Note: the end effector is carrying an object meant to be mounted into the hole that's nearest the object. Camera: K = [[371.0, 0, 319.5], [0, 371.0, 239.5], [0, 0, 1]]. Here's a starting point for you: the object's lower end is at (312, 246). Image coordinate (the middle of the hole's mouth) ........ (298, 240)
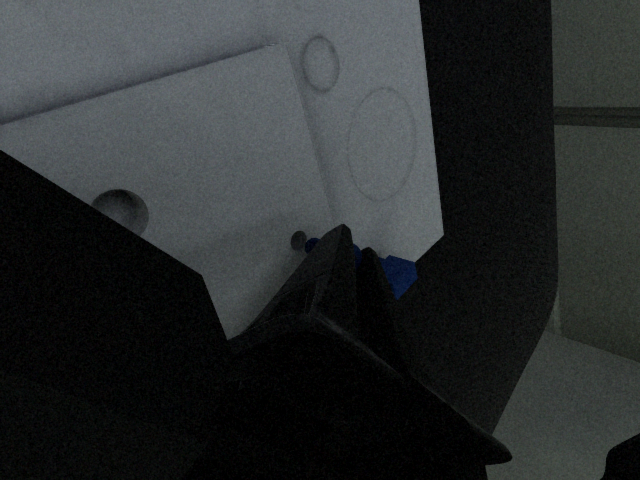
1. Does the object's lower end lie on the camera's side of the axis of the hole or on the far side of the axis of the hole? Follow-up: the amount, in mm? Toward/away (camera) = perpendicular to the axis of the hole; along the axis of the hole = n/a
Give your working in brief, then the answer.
Leading end at (312, 246), hole at (298, 240)
Gap along the axis ≈ 4.5 mm
Pushed straight in, it lands at (305, 244)
Its miss has a component of 7.7 px away from the camera
Scale that way ≈ 1.66 px/mm
Offset = 7.7 / 1.66 = 4.6 mm
Final answer: 4.6 mm to the far side
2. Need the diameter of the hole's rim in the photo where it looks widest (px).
20
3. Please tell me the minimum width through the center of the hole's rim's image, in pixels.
15
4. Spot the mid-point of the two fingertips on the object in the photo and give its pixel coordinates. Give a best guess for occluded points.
(346, 241)
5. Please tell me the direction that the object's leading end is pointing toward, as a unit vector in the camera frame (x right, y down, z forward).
[-0.51, -0.16, 0.84]
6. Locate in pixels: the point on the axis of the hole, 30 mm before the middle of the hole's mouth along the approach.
(348, 256)
